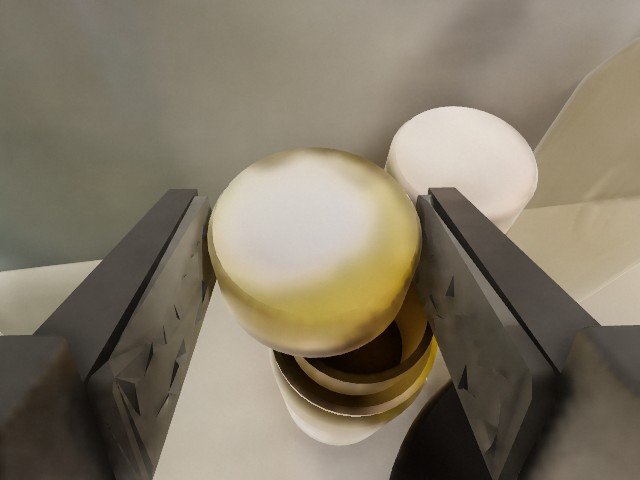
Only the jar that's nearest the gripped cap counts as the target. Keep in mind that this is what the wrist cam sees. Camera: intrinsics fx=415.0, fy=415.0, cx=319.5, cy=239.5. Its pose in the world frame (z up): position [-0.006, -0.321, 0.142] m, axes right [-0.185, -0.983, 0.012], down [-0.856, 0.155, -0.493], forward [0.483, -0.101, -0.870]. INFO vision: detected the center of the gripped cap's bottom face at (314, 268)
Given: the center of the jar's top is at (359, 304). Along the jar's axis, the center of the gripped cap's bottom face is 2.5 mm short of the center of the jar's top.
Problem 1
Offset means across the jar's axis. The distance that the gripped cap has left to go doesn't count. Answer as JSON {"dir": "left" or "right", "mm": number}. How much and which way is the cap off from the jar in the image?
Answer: {"dir": "left", "mm": 8.4}

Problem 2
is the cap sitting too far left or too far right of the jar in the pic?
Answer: too far left

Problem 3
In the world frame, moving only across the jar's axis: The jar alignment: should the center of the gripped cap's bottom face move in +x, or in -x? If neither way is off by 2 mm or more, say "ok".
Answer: -x

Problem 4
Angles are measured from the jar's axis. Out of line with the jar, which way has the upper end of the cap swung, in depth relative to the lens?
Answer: Away from the lens

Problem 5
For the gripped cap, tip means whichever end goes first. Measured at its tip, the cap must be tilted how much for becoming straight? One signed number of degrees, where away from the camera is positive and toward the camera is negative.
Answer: +4°

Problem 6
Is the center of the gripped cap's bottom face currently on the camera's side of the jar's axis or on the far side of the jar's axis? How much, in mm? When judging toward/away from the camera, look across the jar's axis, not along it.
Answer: Far side, 4.4 mm

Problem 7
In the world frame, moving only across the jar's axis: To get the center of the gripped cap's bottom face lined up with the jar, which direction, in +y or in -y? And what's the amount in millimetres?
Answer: -y, 6.7 mm

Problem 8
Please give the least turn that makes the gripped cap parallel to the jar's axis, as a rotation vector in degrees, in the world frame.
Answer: [-2, -3, 0]

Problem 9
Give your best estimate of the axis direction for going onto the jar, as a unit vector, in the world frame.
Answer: [0.00, 0.00, -1.00]

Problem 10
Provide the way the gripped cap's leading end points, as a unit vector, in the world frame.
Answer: [-0.06, 0.03, -1.00]
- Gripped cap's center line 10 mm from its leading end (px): (315, 236)
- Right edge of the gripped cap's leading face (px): (406, 280)
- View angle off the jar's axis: 22°
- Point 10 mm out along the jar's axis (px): (365, 280)
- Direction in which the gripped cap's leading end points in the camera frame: [-0.03, 0.55, 0.84]
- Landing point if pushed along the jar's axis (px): (314, 275)
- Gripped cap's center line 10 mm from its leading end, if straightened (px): (314, 240)
